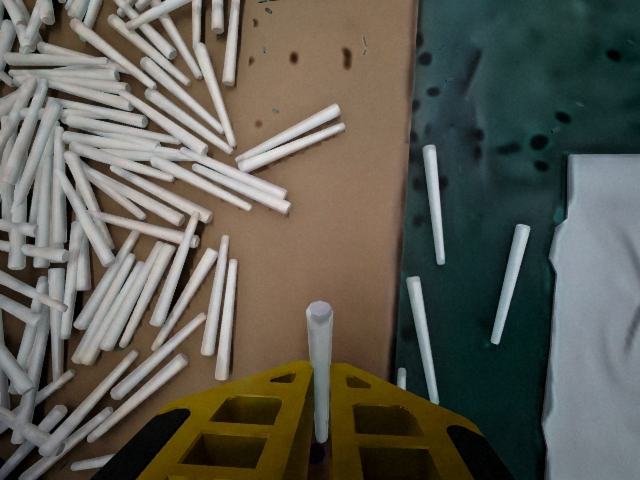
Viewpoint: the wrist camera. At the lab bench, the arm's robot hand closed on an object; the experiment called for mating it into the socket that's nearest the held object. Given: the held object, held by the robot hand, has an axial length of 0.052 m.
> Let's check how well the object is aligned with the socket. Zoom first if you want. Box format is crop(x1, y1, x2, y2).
crop(240, 350, 370, 480)
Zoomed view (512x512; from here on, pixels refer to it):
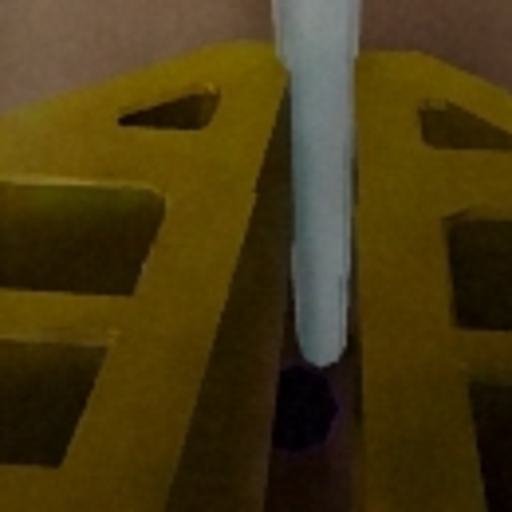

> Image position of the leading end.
(321, 348)

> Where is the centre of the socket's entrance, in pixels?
(294, 408)

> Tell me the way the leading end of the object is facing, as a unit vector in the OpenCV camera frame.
[0.01, 0.84, 0.54]

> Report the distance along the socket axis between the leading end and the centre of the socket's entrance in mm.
1.0 mm

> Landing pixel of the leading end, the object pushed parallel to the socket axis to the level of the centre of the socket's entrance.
(322, 357)

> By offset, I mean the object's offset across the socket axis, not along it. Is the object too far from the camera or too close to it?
Too far from the camera, by 3.8 mm.

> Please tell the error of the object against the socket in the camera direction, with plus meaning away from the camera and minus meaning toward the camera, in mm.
+3.8 mm

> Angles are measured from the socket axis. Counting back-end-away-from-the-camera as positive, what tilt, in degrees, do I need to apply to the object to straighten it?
5 degrees

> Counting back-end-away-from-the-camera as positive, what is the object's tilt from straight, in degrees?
-5 degrees
